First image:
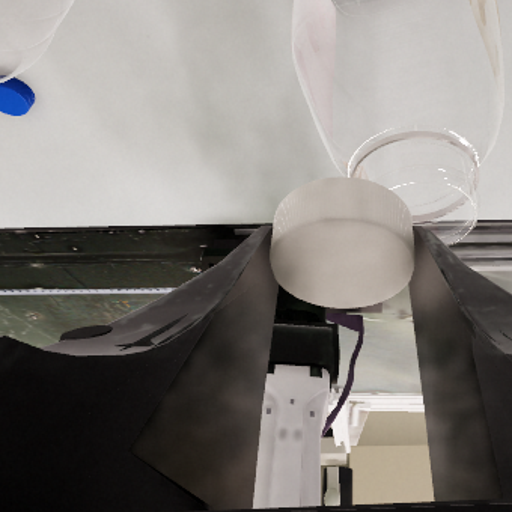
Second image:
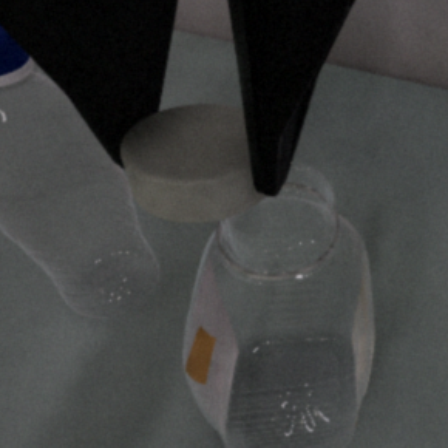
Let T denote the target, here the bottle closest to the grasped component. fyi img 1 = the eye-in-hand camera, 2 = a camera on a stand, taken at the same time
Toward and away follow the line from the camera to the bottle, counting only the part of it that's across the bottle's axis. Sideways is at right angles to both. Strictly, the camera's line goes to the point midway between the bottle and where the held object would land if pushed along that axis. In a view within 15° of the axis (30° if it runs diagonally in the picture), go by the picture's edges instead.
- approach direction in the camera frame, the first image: [0.02, -0.77, 0.64]
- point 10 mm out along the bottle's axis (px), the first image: (420, 247)

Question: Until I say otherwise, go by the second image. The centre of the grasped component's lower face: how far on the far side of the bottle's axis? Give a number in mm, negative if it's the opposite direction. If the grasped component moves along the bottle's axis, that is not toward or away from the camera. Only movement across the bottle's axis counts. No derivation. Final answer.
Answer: 12.0

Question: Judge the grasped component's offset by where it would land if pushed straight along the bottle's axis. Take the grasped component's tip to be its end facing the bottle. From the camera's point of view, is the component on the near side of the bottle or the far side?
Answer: The far side.
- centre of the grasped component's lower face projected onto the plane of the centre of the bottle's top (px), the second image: (210, 182)

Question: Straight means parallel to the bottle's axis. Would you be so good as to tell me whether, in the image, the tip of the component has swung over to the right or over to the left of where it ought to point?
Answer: It has swung 3° over to the left.
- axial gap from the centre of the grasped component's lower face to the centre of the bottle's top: 2.9 mm
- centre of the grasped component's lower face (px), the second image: (208, 176)
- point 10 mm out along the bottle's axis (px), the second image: (275, 176)
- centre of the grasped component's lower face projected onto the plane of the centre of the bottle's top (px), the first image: (343, 220)
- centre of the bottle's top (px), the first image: (417, 220)

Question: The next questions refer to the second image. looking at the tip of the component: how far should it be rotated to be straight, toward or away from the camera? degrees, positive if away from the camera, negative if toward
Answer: +5°
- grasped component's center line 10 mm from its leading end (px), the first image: (342, 253)
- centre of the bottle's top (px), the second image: (277, 197)
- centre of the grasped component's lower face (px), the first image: (343, 228)
